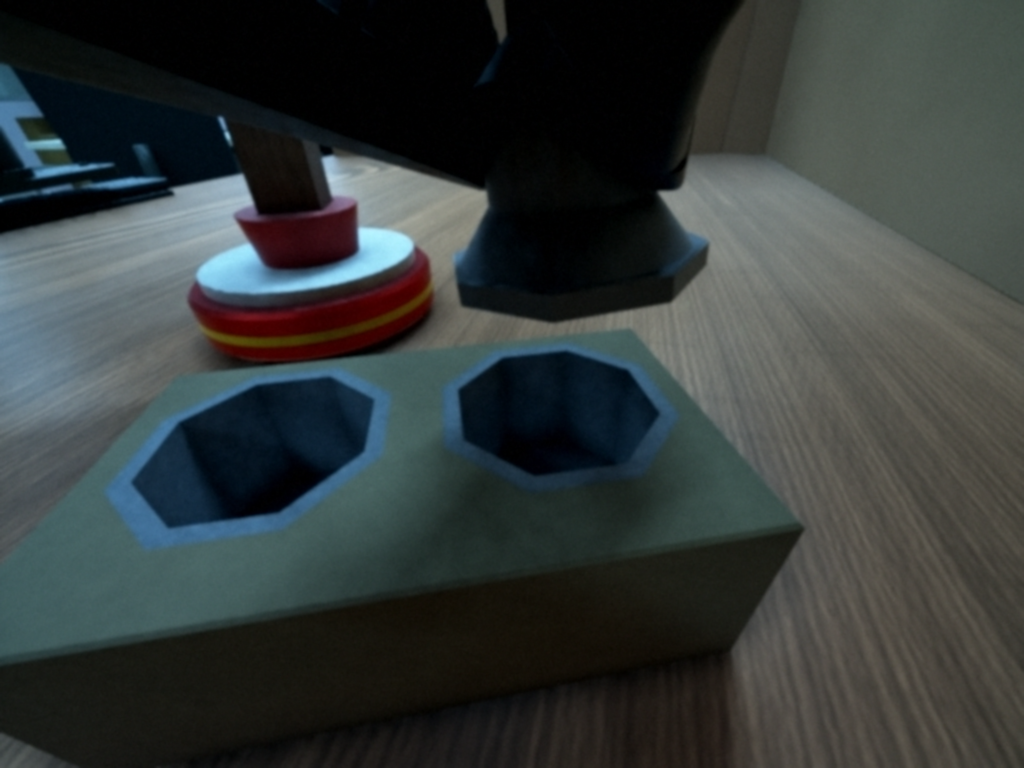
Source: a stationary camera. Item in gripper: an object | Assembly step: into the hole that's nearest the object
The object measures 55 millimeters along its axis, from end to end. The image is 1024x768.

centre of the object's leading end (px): [571, 272]
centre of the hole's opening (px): [553, 400]
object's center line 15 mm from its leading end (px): [567, 168]
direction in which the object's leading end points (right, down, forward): [0.12, 0.84, 0.53]
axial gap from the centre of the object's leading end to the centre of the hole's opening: 26.8 mm
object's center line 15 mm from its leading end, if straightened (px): [577, 168]
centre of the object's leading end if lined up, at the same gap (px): [558, 270]
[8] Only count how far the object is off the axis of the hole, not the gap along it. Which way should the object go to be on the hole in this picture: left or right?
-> left
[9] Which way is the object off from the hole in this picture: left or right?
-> right
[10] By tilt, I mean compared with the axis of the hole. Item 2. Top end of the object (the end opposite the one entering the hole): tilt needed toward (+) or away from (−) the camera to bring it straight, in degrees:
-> 2°
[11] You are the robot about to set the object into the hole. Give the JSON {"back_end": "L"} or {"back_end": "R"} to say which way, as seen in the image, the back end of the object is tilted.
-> {"back_end": "L"}
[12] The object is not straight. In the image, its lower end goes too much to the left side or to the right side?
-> right
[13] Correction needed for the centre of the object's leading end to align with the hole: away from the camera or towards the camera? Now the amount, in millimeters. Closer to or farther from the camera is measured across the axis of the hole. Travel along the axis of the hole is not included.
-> 0.6 mm away
